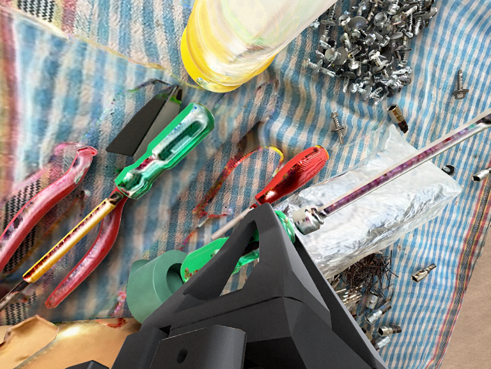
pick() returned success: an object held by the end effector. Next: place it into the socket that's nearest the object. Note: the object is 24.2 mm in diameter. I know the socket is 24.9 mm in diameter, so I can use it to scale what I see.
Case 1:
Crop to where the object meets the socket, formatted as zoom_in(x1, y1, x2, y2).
zoom_in(130, 199, 300, 369)
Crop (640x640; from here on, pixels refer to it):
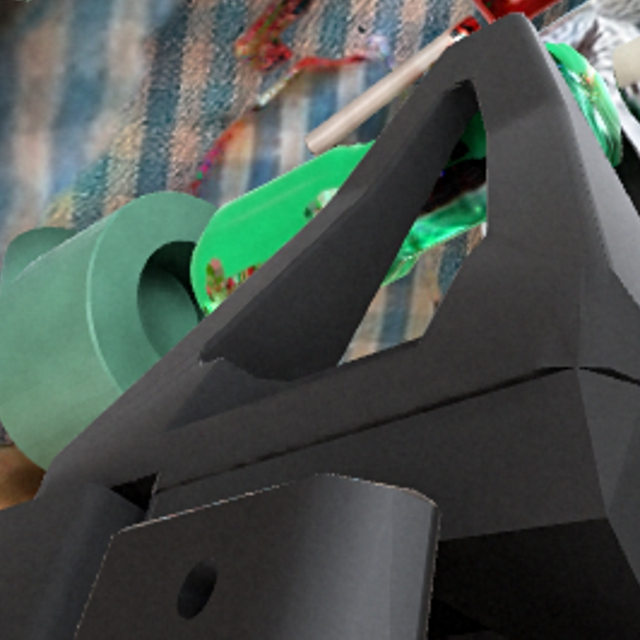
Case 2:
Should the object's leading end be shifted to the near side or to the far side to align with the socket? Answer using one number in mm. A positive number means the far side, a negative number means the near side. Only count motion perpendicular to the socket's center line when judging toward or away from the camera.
5.7
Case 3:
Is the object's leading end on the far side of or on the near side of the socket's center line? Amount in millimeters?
Near side, 5.7 mm
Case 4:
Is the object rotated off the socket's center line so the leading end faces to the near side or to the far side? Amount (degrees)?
Far side, 1 degree
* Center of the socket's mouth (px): (191, 305)
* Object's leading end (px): (228, 283)
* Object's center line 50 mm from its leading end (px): (443, 170)
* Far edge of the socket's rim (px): (234, 282)
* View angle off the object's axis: 45 degrees
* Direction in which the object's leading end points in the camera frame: [-0.75, 0.50, 0.43]
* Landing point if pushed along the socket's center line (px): (169, 313)
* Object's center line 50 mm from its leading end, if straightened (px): (446, 170)
